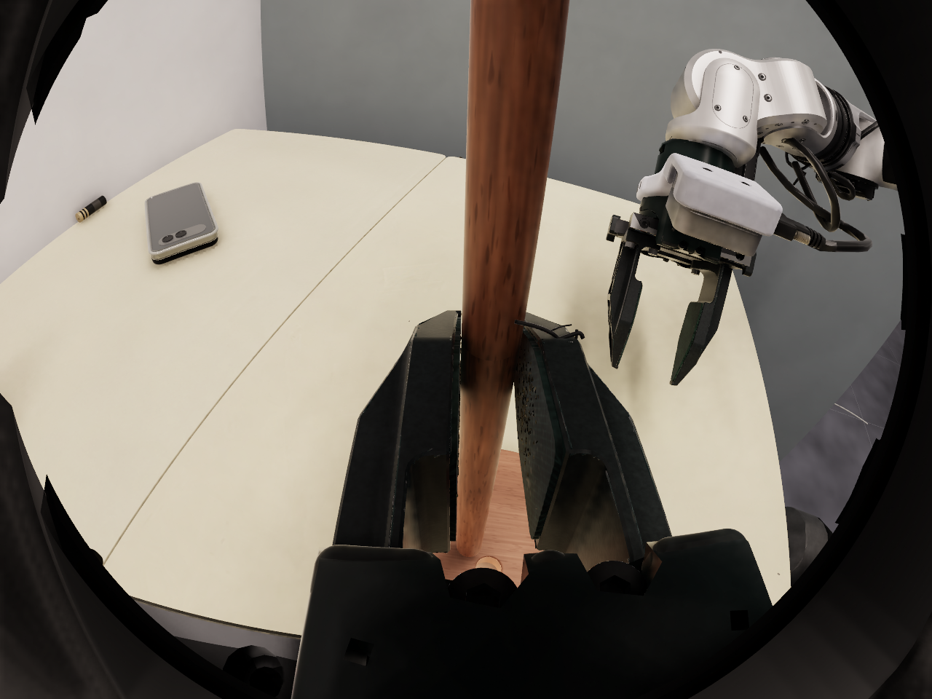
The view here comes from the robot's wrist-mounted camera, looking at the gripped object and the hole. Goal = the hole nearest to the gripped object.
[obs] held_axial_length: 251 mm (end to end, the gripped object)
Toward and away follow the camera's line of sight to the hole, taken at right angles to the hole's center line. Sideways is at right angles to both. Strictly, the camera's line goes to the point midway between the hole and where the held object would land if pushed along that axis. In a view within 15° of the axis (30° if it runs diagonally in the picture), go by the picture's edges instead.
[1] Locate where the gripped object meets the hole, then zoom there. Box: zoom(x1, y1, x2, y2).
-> zoom(410, 470, 540, 600)
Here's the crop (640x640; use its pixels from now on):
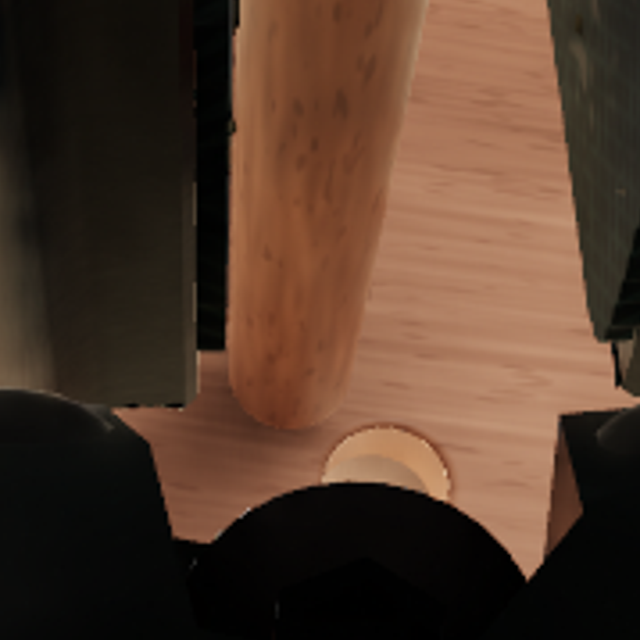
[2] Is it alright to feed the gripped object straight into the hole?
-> Not yet. Tilt the gripped object's upper end 2° right and 6° away from the camera, pivoting on its leading end. Shift the gripped object 13.2 mm right and 5.0 mm toward the camera. Then guide it straight in.
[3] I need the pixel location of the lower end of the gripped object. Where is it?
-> (290, 373)
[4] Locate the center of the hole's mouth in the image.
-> (387, 482)
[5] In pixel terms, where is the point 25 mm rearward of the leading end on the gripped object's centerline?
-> (298, 300)
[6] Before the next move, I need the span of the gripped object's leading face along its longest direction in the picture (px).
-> 121 px
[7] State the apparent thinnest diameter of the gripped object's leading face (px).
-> 113 px
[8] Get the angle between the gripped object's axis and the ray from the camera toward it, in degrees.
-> 15°
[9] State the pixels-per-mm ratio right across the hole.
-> 10.0
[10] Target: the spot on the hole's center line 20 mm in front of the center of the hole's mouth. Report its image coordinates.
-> (419, 419)
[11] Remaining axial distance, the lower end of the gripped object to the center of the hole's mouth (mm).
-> 6.0 mm
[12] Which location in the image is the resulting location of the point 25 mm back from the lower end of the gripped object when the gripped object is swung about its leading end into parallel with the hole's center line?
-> (321, 279)
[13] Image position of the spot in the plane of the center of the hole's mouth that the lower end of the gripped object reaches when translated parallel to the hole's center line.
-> (283, 393)
